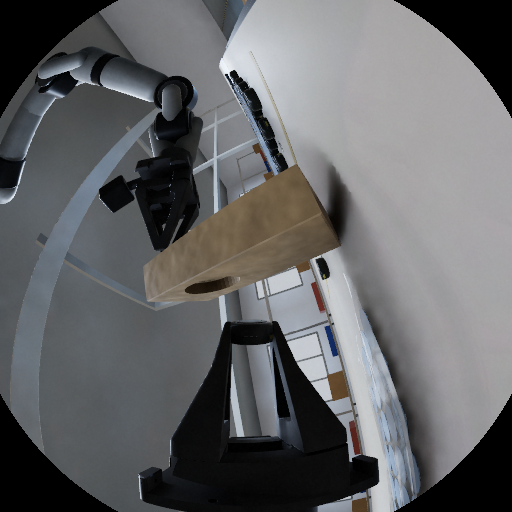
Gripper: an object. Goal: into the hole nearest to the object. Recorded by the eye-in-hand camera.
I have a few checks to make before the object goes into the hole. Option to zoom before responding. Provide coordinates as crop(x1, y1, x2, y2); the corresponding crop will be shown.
crop(170, 230, 340, 400)
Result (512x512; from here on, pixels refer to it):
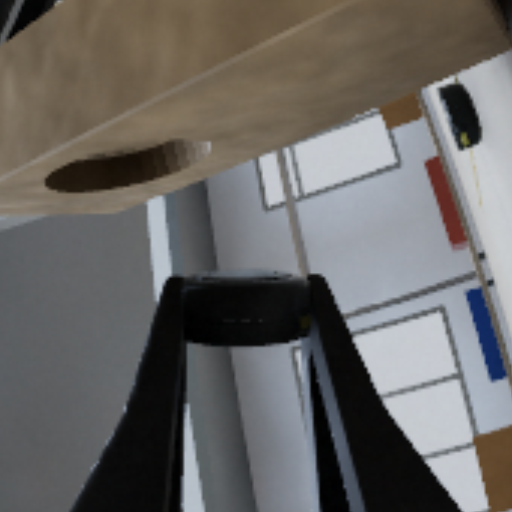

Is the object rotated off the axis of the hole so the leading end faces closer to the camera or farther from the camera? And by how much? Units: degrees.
Closer, 8°

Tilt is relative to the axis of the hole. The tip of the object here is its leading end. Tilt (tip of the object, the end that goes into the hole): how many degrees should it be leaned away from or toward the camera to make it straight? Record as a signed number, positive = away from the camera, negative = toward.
8°

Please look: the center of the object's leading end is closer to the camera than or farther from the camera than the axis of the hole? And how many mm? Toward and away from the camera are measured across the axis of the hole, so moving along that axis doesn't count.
Hard to tell from this view: somewhere between 1.0 mm farther and 12.0 mm farther. I'd look again from closer, or from another side.
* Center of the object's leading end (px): [242, 272]

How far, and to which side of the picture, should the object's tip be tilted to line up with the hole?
14° to the left
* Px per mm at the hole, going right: 4.9
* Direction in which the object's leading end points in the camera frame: [-0.02, -0.97, 0.22]
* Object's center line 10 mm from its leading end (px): [243, 319]
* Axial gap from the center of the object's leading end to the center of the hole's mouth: 25.8 mm
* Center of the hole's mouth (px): [129, 168]
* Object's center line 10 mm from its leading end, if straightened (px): [255, 318]
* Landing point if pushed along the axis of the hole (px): [209, 154]
